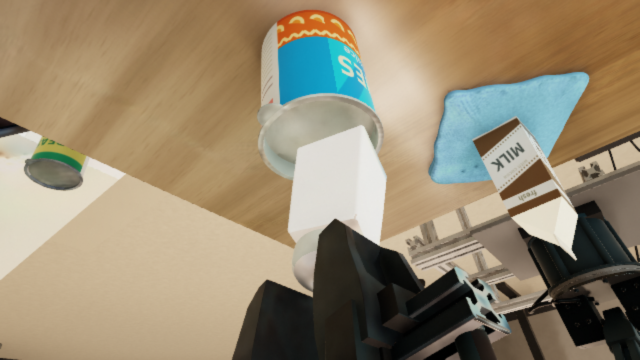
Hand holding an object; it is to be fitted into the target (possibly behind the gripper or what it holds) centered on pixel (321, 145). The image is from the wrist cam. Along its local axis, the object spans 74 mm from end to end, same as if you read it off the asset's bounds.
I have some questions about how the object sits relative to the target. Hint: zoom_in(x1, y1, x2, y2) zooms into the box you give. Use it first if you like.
zoom_in(230, 30, 510, 310)
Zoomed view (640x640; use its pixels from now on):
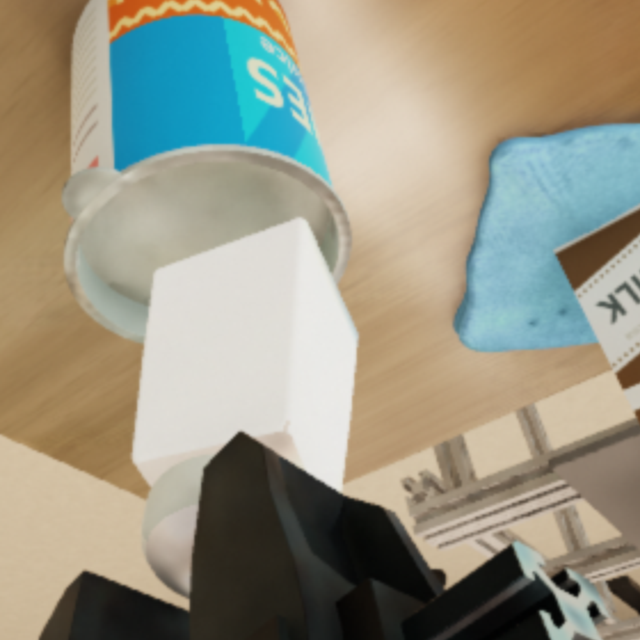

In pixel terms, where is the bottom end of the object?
[253, 302]

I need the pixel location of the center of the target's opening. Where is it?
[209, 263]

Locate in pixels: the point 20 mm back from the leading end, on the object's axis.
[248, 357]

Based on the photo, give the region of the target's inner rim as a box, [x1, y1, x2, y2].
[77, 161, 338, 343]

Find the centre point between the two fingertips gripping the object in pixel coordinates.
[200, 534]

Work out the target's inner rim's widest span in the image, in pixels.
264

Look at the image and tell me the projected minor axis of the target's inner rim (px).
180

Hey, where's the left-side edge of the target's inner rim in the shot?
[80, 282]

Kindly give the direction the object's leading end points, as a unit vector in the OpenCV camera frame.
[0.10, -0.60, 0.80]

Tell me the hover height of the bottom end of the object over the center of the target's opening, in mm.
15.2

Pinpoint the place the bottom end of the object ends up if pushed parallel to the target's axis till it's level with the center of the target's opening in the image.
[245, 252]

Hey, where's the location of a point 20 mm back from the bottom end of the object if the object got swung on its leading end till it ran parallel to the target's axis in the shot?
[265, 376]

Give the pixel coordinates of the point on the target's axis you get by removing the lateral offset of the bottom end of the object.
[215, 313]

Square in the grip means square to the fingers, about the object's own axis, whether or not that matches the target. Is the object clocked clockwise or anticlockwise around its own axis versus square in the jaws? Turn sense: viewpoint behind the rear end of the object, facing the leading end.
clockwise

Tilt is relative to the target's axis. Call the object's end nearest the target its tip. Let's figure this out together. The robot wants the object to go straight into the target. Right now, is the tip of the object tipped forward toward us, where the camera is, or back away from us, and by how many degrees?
Back away from us, 16.8 degrees.

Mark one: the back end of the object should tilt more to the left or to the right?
right

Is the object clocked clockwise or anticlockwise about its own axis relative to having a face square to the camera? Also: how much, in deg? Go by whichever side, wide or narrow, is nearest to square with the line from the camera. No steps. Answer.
26.0° anticlockwise
